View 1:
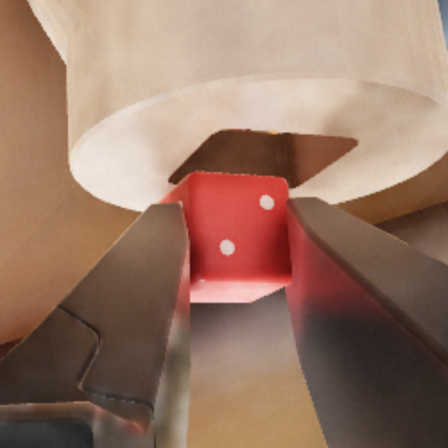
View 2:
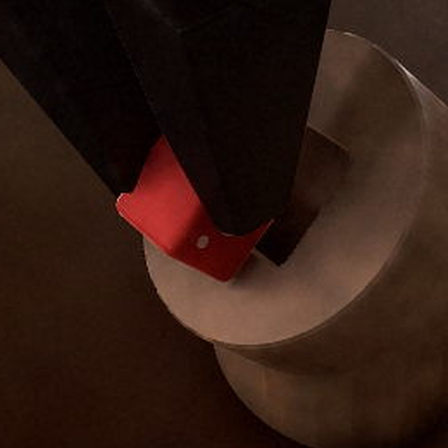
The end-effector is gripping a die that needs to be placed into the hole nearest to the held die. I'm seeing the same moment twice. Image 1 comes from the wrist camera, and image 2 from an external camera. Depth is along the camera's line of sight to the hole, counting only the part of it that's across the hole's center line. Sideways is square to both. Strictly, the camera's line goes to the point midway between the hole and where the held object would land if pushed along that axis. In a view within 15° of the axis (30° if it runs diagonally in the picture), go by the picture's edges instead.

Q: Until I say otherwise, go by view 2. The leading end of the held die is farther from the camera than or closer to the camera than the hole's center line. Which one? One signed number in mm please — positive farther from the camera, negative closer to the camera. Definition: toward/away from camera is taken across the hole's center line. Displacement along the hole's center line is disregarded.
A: 2.7
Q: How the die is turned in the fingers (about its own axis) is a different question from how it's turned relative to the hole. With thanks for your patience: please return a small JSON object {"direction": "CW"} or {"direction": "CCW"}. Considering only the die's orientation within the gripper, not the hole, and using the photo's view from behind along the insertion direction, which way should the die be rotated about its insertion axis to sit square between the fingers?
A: {"direction": "CCW"}
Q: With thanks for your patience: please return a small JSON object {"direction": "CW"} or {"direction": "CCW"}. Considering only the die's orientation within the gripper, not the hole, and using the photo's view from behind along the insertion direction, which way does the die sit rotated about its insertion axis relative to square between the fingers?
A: {"direction": "CW"}
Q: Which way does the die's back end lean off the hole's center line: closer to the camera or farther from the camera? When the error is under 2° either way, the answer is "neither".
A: neither
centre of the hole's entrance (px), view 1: [259, 162]
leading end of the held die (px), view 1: [218, 188]
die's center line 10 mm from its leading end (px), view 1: [225, 262]
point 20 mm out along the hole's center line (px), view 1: [275, 322]
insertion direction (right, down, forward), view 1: [-0.05, -0.95, 0.32]
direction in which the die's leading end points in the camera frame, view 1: [-0.05, -0.95, 0.31]
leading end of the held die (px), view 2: [229, 222]
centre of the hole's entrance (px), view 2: [274, 183]
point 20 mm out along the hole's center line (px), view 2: [186, 126]
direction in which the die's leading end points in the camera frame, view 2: [0.52, 0.28, 0.81]
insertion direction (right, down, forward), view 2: [0.52, 0.29, 0.80]
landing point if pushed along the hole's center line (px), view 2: [232, 224]
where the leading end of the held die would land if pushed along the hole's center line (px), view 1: [218, 183]
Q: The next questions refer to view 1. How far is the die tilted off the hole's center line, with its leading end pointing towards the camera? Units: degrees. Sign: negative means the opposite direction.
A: 0
